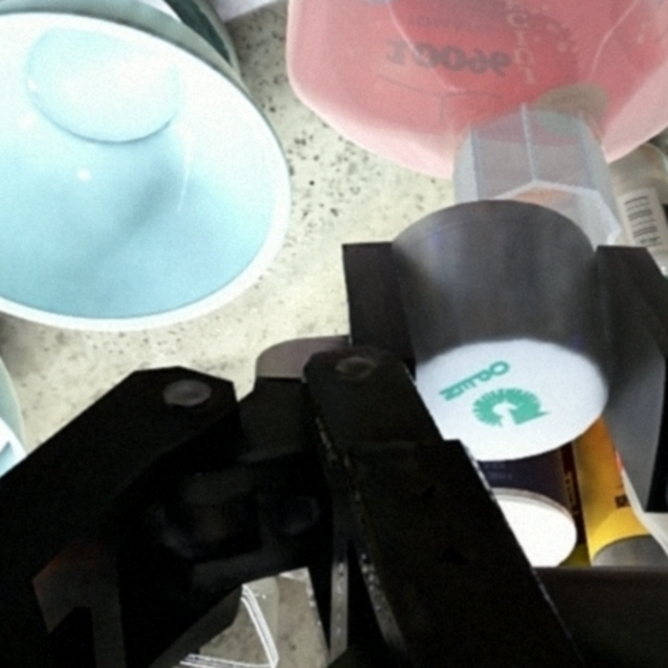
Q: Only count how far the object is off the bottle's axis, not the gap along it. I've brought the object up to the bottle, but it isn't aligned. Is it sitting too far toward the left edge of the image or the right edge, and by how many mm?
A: The left edge, 9 mm

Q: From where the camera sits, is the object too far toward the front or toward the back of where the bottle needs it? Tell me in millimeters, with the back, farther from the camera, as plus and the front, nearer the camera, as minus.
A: -17 mm

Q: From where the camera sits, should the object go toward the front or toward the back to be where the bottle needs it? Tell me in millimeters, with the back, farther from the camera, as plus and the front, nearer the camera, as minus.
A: +17 mm

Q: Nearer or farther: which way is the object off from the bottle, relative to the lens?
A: Nearer
